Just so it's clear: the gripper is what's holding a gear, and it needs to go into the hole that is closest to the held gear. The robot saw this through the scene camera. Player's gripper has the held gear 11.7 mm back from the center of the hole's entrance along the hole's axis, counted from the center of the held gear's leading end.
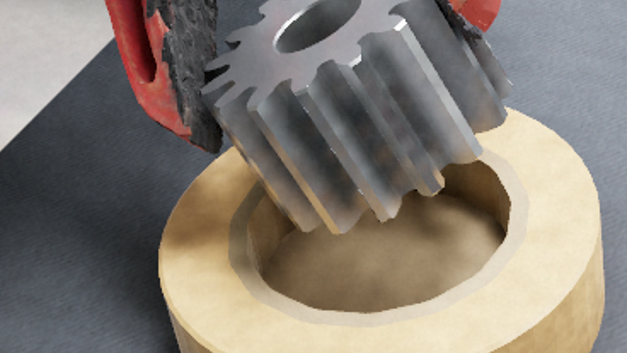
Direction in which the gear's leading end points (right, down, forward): [0.45, 0.76, 0.47]
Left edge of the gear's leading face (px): (282, 206)
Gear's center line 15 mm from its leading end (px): (350, 73)
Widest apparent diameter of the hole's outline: 268 px
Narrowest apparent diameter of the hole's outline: 170 px
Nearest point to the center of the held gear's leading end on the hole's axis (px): (368, 164)
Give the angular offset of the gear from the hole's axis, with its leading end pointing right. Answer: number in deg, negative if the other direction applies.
20.8
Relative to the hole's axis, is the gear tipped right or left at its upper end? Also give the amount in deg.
20.8° left
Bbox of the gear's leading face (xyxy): [283, 63, 512, 235]
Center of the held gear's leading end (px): (396, 145)
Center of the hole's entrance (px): (378, 219)
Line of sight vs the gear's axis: 63.6°
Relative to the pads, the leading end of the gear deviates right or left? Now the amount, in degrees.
2.1° right
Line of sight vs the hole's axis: 50.3°
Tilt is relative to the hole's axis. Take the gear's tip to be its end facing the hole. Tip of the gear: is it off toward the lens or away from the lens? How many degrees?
Toward the lens, 8.9°
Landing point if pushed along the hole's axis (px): (405, 201)
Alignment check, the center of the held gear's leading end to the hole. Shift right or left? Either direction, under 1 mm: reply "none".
Left
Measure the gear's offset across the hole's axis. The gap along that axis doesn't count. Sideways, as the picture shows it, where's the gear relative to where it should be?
Too far right
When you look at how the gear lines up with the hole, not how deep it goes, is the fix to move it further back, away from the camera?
No
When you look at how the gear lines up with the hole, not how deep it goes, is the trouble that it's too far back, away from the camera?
Yes
